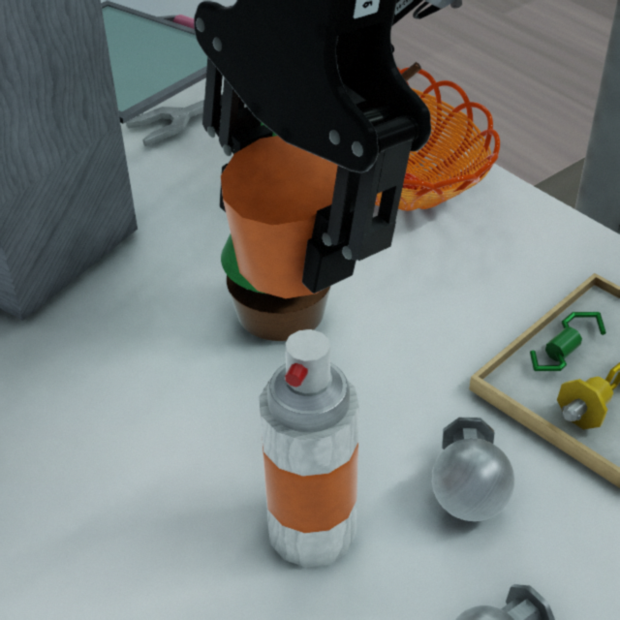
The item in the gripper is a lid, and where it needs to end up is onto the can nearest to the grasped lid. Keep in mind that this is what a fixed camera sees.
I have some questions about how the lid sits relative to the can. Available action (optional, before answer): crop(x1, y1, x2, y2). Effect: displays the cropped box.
crop(120, 70, 450, 400)
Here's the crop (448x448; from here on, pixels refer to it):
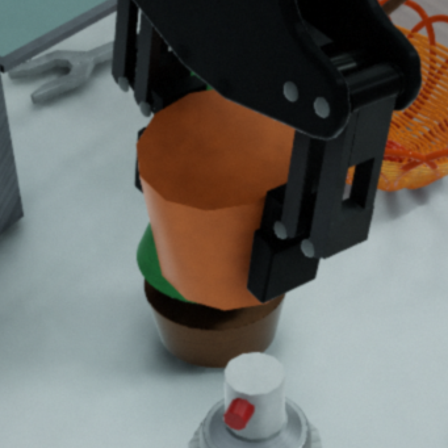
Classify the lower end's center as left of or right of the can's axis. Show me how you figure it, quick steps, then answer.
Lower end at (236, 248), can at (254, 372)
Gap along the axis ≈ 50.2 mm
Pushed straight on, it lands at (240, 377)
Its miss has a component of 14.0 px left
Scale that way ≈ 3.35 px/mm
Offset = 14.0 / 3.35 = 4.2 mm
So: left
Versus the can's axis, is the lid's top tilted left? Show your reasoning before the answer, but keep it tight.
Lower end at (236, 248)
30 mm back along its center line: (224, 173)
If it were straight, that would be at (233, 159)
The difference has a component of 9.3 px left
At about 3.87 px/mm, that's 9.3 / 3.87 = 2.4 mm
Its top leans asin(2.4 / 30) = 5° that way, so its lower end points right
So: yes
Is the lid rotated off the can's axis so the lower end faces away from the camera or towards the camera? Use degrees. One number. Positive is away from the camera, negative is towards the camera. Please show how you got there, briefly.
Lower end at (236, 248)
30 mm back along its center line: (224, 173)
If it were straight, that would be at (233, 159)
The difference has a component of 11.8 px towards the camera
At about 2.32 px/mm, that's 11.8 / 2.32 = 5.1 mm
Its top leans asin(5.1 / 30) = 10° that way, so its lower end points away from the camera
So: +10
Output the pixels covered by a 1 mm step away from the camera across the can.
2.4
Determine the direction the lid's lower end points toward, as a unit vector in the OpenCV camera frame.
[0.09, 0.60, 0.80]
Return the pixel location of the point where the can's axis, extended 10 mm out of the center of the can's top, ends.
(253, 348)
